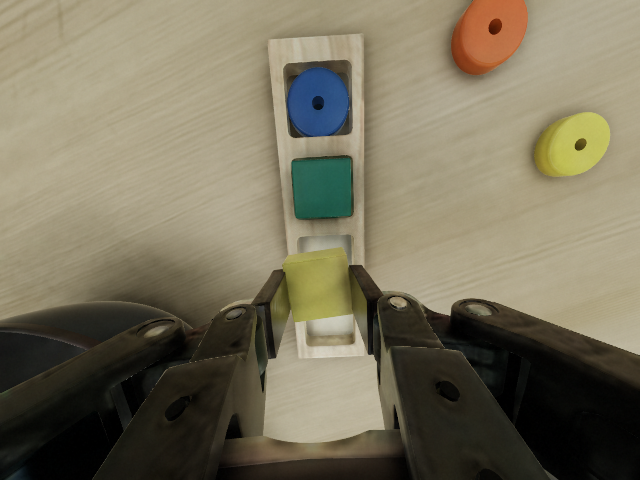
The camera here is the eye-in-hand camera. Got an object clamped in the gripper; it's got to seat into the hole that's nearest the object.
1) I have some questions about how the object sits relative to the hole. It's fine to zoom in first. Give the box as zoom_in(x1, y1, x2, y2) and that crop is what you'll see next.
zoom_in(270, 200, 400, 330)
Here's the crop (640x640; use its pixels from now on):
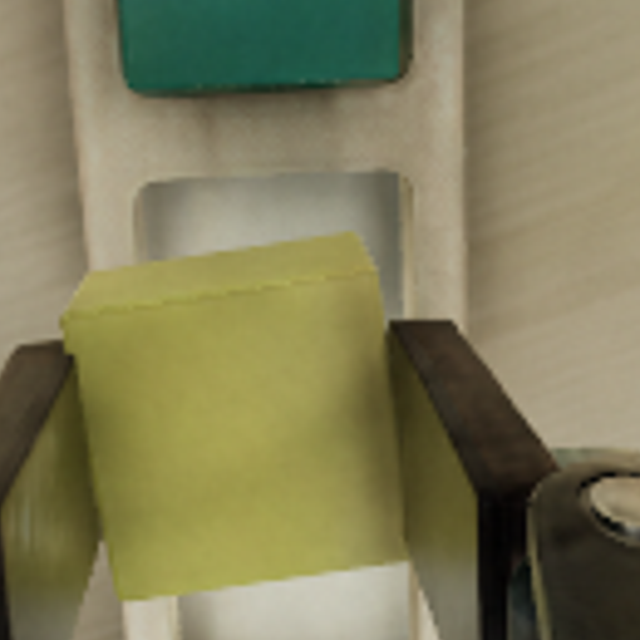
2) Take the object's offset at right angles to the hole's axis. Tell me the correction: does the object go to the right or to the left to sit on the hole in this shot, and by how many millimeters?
To the right, 5 millimeters
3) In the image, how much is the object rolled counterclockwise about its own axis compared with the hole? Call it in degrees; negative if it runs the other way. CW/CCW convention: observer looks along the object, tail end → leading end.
6
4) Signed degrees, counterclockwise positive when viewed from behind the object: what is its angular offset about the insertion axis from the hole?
+6
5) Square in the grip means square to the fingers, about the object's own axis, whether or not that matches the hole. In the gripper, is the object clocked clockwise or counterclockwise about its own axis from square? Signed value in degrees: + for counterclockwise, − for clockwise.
5
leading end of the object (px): [242, 379]
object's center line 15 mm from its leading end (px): [242, 436]
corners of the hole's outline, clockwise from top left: [130, 181], [415, 166], [418, 423], [151, 435]
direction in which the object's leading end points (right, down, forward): [0.00, -0.19, 0.98]
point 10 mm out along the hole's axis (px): [281, 331]
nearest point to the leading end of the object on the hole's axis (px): [285, 381]
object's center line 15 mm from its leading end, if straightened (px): [241, 441]
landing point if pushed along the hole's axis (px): [244, 304]
